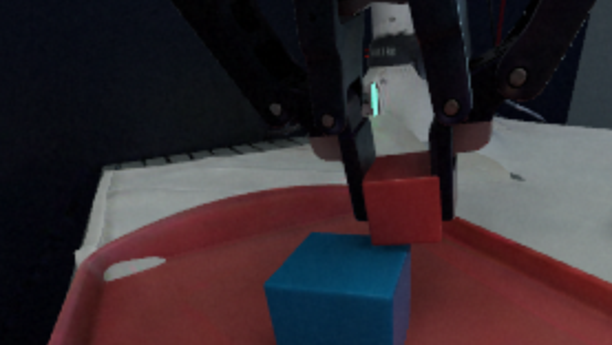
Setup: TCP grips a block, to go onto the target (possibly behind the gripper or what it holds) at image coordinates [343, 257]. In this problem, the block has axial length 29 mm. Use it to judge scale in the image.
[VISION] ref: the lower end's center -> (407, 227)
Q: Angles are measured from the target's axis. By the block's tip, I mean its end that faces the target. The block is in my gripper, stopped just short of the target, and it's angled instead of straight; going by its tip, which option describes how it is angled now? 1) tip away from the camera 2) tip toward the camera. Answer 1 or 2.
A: 1

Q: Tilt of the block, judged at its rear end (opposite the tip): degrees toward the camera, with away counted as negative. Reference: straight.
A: 7°

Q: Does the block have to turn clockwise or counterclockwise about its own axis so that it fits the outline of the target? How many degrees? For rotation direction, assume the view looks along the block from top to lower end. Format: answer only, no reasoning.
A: Clockwise, 5°

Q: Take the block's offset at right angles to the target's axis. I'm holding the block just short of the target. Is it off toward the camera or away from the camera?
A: It's off away from the camera.

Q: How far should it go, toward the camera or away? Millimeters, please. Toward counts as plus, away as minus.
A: +17.4 mm
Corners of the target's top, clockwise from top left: (310, 230), (411, 236), (391, 297), (261, 283)
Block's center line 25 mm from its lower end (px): (402, 174)
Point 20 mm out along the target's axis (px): (339, 212)
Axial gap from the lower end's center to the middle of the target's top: 4.7 mm
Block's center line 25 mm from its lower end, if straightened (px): (408, 171)
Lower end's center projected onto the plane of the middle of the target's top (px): (407, 237)
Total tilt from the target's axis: 9°
